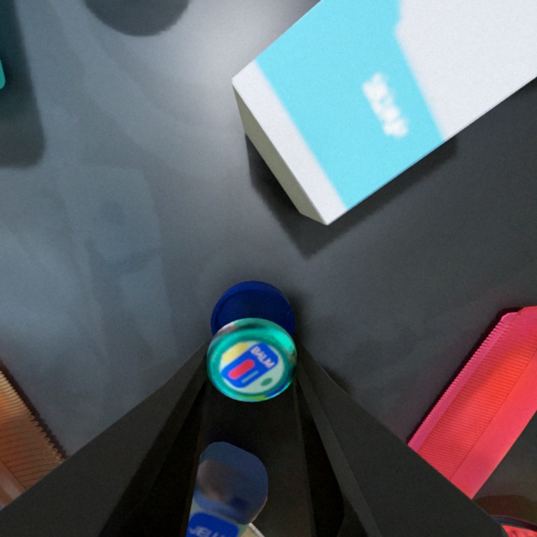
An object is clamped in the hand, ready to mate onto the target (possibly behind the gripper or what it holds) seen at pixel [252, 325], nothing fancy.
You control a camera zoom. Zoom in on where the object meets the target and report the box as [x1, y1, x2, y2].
[150, 280, 350, 480]
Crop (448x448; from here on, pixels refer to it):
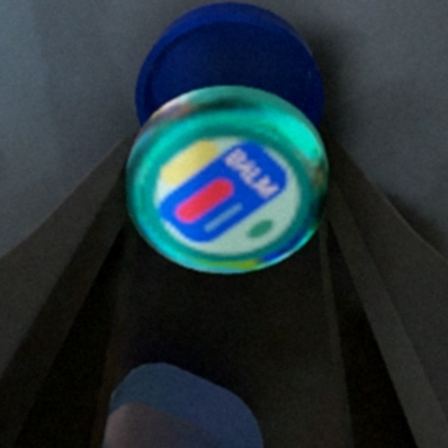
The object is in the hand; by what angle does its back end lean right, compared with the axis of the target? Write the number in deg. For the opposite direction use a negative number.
1
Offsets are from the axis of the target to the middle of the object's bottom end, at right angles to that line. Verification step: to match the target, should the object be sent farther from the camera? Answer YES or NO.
NO
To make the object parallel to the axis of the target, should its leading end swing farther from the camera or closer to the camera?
Farther
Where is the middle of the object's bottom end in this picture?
(228, 172)
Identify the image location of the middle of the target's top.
(229, 101)
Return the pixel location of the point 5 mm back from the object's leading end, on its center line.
(228, 191)
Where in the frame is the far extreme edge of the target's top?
(225, 182)
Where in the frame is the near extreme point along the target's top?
(234, 12)
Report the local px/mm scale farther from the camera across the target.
4.8
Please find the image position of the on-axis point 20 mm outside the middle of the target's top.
(225, 169)
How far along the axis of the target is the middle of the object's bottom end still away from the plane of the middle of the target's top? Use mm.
3.6 mm
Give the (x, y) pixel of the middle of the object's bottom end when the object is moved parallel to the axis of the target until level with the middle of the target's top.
(229, 160)
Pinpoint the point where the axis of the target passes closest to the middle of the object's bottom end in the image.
(229, 111)
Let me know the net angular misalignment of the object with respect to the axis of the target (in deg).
2 degrees
